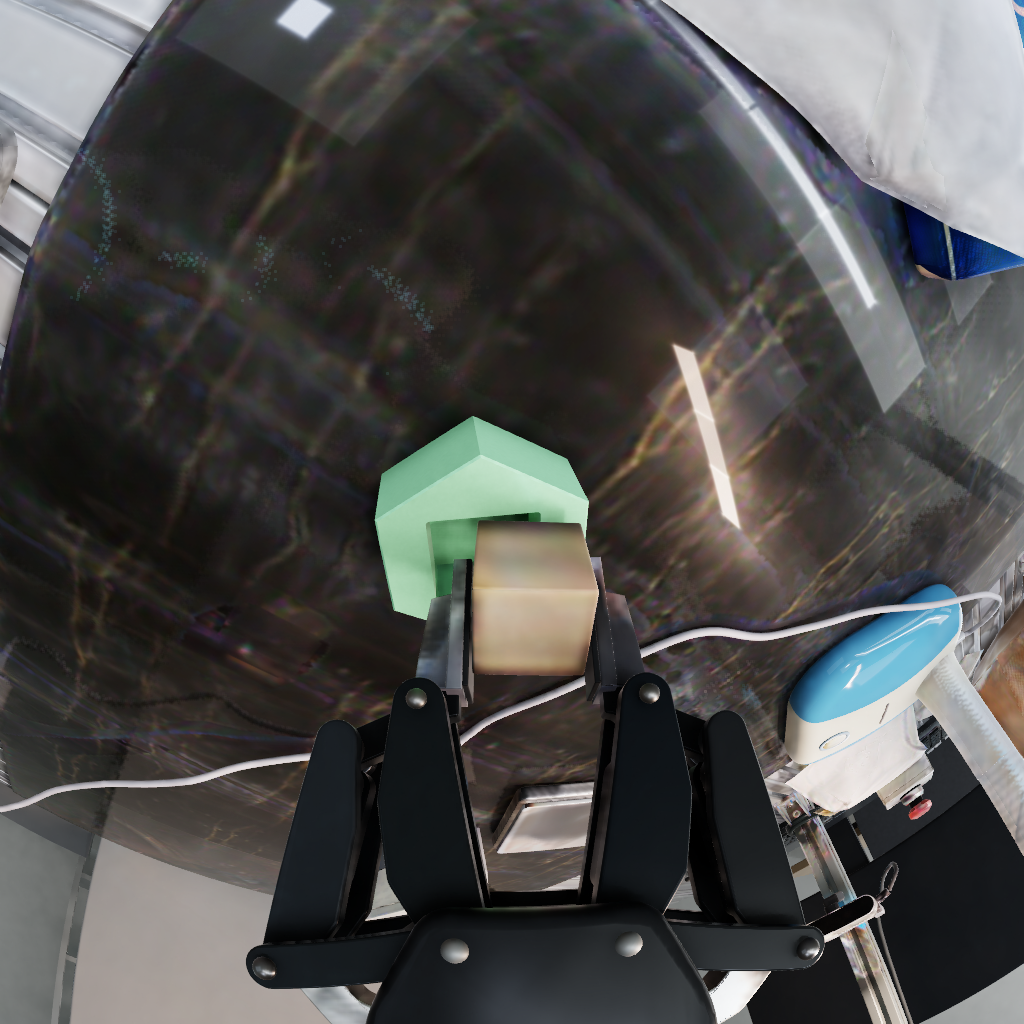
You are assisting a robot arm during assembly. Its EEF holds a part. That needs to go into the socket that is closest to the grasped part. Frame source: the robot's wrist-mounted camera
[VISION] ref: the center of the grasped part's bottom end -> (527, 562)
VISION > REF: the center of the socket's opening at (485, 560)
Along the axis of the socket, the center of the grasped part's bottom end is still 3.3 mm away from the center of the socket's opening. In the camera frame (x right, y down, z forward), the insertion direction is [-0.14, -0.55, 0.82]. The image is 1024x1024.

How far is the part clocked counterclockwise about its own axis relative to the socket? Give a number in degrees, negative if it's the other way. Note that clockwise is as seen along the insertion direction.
-3
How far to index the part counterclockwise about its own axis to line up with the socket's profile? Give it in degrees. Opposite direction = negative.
3
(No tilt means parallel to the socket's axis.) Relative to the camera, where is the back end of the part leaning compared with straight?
Toward the camera
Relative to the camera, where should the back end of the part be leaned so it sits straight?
Away from the camera
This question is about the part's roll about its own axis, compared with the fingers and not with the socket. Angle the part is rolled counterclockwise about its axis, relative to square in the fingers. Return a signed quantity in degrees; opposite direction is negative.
-3
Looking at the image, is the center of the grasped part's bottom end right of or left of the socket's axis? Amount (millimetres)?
12.4 mm right
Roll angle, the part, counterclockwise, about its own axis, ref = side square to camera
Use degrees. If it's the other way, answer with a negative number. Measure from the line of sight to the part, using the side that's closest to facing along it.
-7
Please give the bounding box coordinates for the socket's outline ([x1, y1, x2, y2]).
[425, 511, 540, 604]
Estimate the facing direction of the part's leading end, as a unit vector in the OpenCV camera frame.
[-0.01, -0.47, 0.88]
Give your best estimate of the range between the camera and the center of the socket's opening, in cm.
15.6 cm
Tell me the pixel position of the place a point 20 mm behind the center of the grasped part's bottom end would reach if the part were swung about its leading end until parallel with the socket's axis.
(539, 607)
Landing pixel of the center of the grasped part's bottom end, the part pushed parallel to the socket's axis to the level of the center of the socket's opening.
(525, 555)
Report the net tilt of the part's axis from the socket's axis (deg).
9
